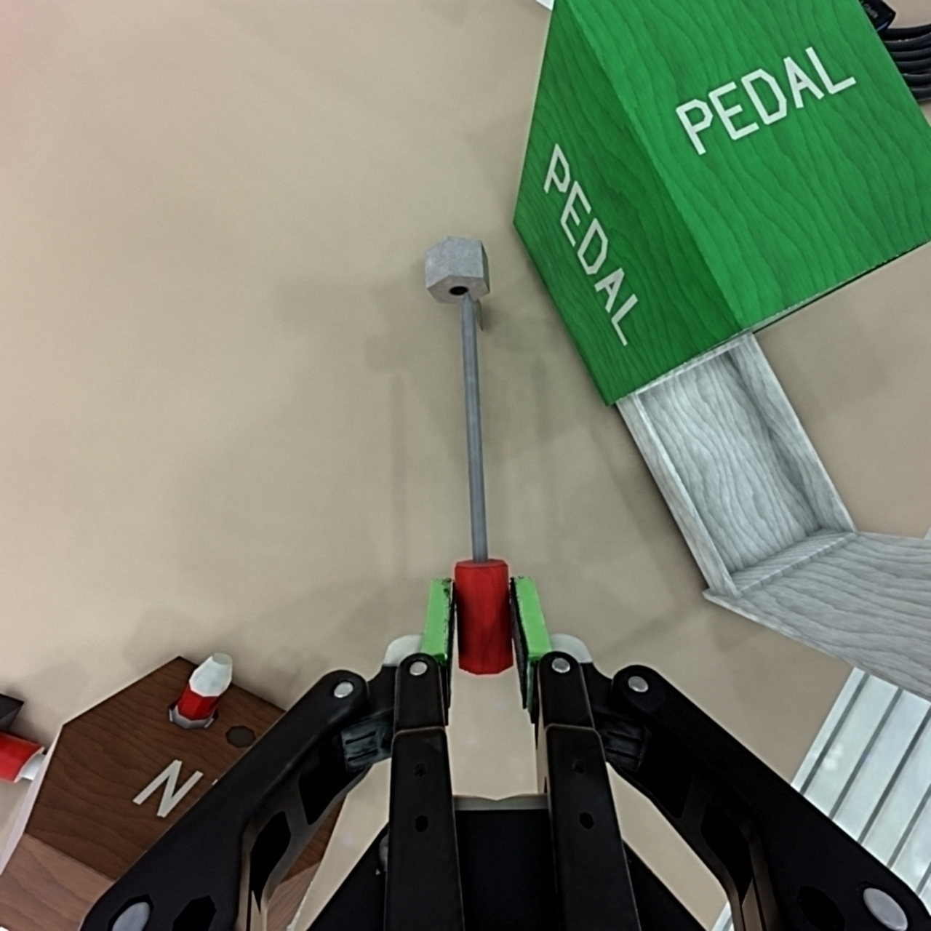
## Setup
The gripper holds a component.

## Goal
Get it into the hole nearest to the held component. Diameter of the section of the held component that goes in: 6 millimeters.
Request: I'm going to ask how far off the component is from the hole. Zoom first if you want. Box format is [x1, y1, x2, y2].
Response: [390, 250, 520, 380]
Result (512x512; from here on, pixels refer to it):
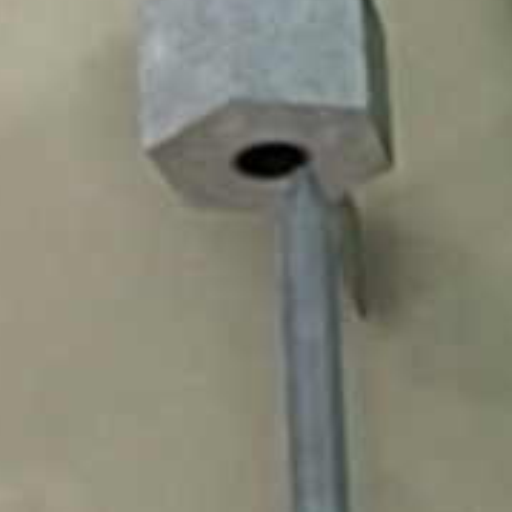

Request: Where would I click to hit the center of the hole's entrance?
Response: (271, 160)

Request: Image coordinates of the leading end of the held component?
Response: (303, 170)

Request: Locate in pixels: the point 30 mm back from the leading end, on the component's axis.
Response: (317, 459)

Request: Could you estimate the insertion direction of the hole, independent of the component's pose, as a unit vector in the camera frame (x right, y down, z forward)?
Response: [-0.06, -1.00, 0.05]

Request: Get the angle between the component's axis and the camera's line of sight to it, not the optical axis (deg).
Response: 62 deg

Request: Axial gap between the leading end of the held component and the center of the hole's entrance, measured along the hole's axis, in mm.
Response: 3 mm

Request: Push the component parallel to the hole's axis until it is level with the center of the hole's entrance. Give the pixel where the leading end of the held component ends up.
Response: (301, 139)

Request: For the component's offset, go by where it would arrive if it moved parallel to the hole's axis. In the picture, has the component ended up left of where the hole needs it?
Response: No

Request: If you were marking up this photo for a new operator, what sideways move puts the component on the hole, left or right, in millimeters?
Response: Left, 3 mm

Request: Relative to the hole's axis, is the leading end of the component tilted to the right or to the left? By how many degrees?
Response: right, 1 deg

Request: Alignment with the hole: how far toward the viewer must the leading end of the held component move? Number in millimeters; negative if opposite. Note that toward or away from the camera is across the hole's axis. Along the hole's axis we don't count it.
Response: -4
